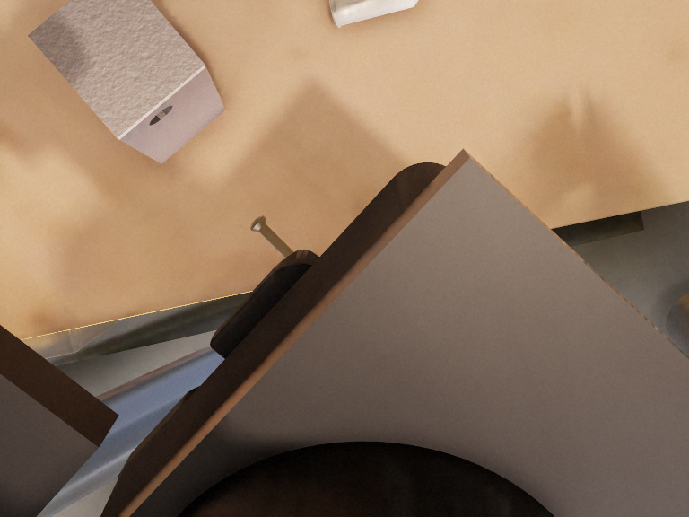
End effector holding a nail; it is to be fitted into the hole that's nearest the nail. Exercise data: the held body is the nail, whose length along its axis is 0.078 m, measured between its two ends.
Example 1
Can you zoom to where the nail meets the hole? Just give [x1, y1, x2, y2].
[110, 80, 330, 300]
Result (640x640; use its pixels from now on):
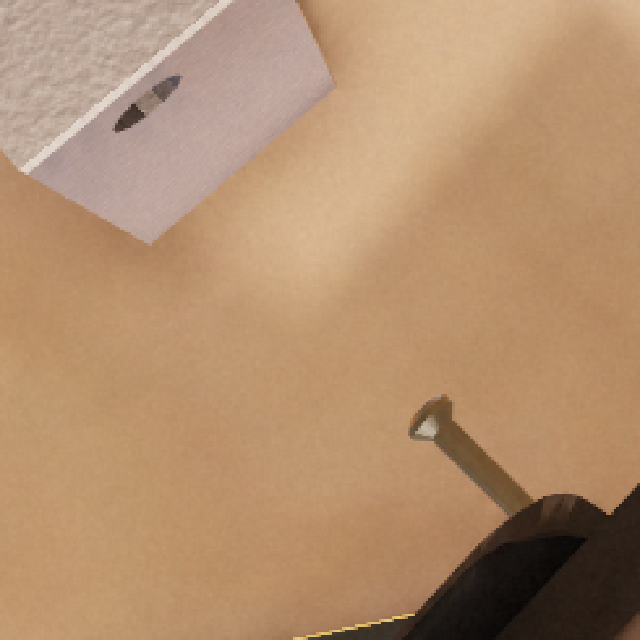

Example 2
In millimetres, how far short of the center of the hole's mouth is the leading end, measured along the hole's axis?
33.6 mm

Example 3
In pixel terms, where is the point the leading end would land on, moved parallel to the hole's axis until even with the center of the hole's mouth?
x=157, y=102

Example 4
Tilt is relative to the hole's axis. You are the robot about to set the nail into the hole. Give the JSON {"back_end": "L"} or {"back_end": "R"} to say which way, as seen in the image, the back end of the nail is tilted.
{"back_end": "R"}

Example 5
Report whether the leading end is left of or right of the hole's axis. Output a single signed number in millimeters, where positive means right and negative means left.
0.7

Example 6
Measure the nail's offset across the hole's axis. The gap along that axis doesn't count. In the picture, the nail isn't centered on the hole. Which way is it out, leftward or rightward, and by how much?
Rightward, 0.7 mm

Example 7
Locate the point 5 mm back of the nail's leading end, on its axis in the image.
x=465, y=452

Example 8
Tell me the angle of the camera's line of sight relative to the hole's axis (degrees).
78

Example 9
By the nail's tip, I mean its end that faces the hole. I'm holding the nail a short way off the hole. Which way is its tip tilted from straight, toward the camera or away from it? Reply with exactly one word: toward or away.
away

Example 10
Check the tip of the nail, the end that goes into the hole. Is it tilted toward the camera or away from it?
Away from it

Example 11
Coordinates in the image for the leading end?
x=423, y=411

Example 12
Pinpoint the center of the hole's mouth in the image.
x=147, y=103

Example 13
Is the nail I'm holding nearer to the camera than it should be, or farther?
It's farther than it should be.

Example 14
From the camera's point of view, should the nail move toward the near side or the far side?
Toward the near side.
